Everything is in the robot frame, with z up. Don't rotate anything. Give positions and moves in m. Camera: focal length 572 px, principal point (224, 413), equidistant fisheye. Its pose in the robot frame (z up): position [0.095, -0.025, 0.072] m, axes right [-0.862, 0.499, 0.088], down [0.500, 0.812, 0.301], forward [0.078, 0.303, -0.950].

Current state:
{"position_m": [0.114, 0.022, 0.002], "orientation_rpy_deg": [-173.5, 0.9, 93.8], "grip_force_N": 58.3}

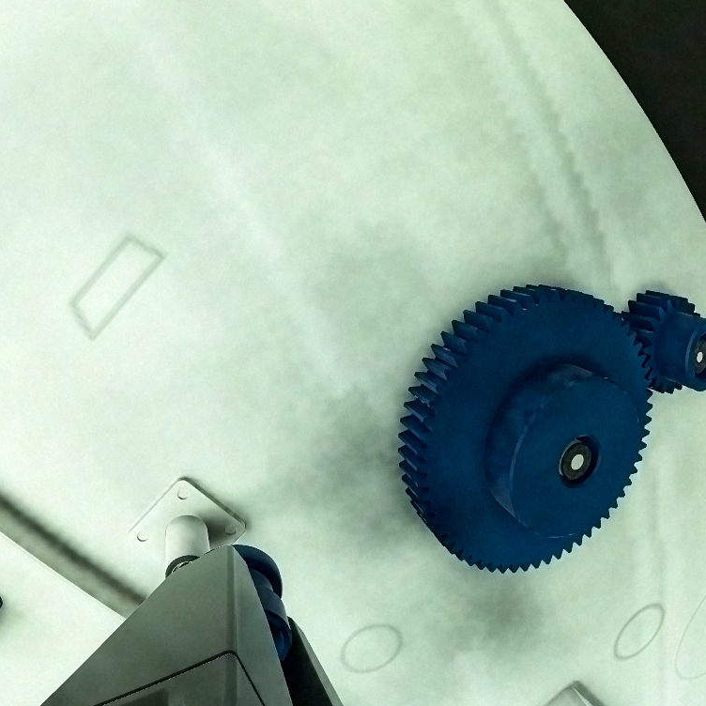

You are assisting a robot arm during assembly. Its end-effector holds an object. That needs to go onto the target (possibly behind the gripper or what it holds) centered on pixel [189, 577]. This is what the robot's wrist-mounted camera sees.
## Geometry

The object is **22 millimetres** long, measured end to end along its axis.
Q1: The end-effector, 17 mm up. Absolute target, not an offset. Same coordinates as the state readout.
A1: [0.114, 0.022, 0.019]
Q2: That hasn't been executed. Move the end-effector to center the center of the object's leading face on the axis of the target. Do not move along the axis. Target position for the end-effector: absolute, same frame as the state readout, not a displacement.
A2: [0.122, 0.023, 0.002]
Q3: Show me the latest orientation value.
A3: [-173.5, 0.9, 93.8]
